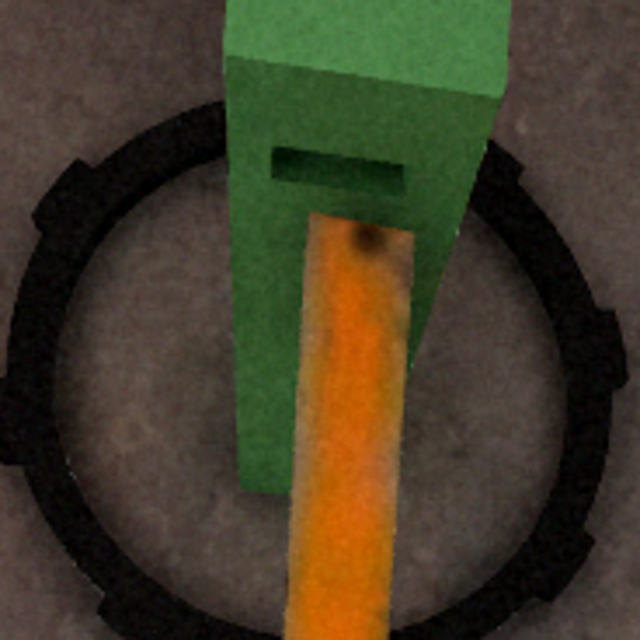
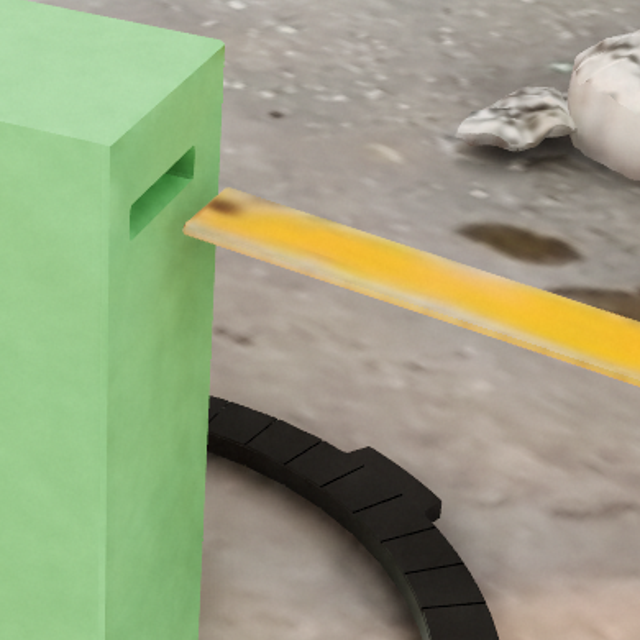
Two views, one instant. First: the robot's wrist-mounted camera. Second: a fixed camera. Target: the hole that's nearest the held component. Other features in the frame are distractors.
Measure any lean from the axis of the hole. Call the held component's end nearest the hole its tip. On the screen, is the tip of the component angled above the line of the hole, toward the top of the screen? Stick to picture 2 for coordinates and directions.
Yes

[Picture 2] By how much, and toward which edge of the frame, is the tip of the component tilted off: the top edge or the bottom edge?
5° toward the top edge

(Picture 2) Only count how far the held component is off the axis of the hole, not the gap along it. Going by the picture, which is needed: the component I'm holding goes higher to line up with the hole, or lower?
higher

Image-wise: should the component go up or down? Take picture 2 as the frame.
Up

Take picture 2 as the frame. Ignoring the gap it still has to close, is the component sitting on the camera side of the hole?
No

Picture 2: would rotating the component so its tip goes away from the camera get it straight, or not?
yes
